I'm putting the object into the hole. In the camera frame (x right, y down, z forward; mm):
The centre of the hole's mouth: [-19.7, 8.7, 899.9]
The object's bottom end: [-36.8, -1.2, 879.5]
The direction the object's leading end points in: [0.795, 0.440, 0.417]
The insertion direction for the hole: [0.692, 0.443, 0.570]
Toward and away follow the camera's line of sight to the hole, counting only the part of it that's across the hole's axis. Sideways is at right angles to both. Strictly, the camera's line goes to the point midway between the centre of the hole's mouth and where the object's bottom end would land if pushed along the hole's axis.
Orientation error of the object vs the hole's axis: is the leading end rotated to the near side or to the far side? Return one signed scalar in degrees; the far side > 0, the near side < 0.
-10
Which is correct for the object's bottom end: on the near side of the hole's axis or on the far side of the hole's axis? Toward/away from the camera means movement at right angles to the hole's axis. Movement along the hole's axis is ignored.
Near side
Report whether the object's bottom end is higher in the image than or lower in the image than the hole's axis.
Lower
